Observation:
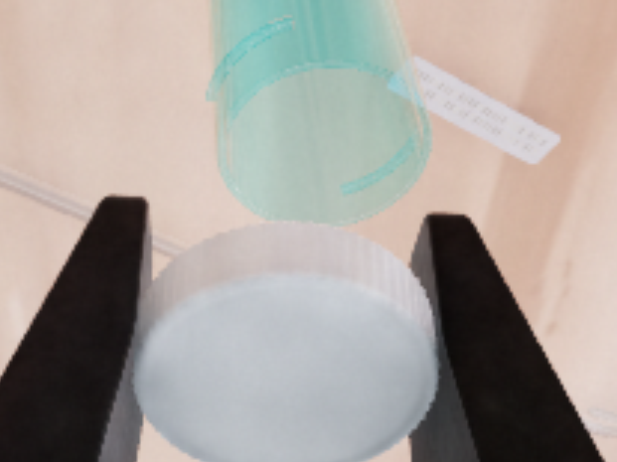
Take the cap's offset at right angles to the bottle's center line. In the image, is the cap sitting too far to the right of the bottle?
No

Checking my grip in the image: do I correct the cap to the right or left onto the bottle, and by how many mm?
Right, 6.2 mm

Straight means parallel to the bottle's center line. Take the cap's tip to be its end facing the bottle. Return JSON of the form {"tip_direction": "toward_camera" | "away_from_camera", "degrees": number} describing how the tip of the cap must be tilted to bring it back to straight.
{"tip_direction": "toward_camera", "degrees": 5}

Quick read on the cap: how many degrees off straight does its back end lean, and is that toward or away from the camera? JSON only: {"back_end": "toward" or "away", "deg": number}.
{"back_end": "toward", "deg": 5}

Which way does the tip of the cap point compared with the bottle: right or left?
Right

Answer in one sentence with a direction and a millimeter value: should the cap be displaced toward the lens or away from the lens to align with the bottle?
It should be displaced 1.0 mm away from the lens.

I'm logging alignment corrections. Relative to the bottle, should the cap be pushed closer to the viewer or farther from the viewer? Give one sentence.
It should be pushed farther from the viewer.
